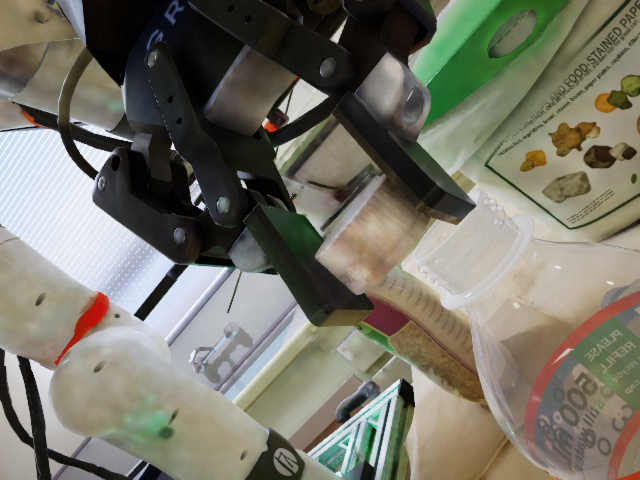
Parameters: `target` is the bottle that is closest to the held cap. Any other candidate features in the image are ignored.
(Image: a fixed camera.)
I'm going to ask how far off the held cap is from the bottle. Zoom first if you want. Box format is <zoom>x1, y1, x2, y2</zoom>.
<zoom>280, 120, 560, 400</zoom>
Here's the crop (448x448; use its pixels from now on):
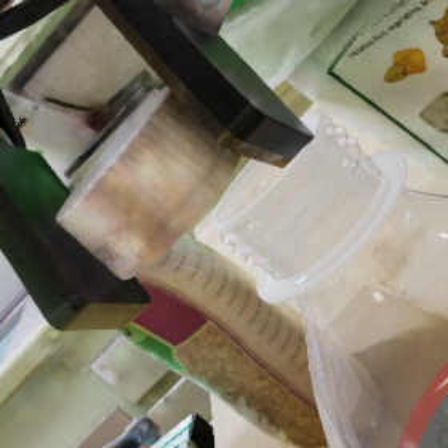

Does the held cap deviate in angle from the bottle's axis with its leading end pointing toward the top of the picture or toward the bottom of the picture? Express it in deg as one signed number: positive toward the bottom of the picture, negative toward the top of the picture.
0

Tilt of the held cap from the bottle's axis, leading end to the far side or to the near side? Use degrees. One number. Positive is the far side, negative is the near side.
0

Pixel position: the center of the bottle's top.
(263, 169)

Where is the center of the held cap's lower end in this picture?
(182, 208)

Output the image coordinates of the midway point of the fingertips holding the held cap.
(189, 237)

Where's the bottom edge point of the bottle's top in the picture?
(211, 227)

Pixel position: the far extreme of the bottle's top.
(248, 161)

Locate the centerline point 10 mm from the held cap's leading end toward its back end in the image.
(135, 167)

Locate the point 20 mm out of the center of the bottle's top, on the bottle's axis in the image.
(170, 89)

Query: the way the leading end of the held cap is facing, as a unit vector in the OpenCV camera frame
[0.76, 0.64, 0.07]

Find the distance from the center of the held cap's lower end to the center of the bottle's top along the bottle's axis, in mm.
6.2 mm

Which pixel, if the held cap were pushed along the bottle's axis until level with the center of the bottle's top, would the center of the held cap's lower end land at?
(211, 232)

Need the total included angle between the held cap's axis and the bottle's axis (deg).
0°
